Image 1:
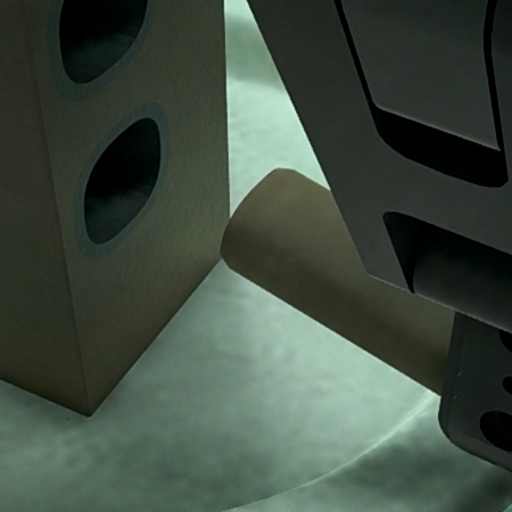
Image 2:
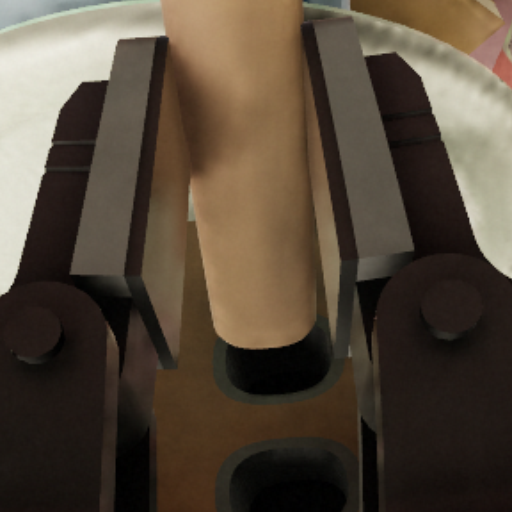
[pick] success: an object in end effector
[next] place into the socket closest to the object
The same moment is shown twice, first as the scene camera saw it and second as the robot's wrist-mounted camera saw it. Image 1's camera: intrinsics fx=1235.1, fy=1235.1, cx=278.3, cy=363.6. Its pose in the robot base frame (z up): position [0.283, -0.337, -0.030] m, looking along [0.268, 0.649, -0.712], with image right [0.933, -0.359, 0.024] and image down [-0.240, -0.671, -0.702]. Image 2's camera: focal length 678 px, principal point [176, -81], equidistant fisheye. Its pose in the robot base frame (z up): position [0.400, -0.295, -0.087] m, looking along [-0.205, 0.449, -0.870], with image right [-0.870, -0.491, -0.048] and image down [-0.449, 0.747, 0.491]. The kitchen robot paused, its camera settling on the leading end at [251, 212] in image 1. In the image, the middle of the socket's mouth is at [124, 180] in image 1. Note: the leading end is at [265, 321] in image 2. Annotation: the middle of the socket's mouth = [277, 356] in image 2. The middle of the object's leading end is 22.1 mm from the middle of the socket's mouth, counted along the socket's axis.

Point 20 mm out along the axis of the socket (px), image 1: [238, 221]
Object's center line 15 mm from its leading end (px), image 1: [337, 263]
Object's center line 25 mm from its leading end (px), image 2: [255, 223]
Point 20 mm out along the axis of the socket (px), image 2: [267, 315]
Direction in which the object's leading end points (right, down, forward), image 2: [0.13, 0.95, 0.29]
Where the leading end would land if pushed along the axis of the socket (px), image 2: [276, 366]
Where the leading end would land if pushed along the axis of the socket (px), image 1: [124, 167]
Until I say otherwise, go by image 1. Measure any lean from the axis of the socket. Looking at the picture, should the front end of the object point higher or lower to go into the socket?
lower
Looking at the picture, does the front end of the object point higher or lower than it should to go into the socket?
higher
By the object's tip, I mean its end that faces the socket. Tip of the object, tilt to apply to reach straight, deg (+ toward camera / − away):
-5°
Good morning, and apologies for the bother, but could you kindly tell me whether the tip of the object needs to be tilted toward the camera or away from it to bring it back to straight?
Away
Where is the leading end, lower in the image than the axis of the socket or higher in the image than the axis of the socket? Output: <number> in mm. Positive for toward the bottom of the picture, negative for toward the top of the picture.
-2
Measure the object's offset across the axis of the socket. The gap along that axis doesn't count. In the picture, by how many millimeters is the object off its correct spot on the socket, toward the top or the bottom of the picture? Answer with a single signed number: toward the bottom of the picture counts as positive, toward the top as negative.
-2 mm
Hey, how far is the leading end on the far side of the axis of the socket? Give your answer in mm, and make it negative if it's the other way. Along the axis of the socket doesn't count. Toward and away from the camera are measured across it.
-1
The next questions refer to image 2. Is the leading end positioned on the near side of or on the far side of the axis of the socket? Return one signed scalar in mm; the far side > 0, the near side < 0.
-2
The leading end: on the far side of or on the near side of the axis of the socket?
Near side
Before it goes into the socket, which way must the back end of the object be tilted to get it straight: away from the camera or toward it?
The back end must be tilted 11° toward the camera.
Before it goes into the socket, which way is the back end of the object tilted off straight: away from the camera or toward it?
The back end is tilted 11° away from the camera.
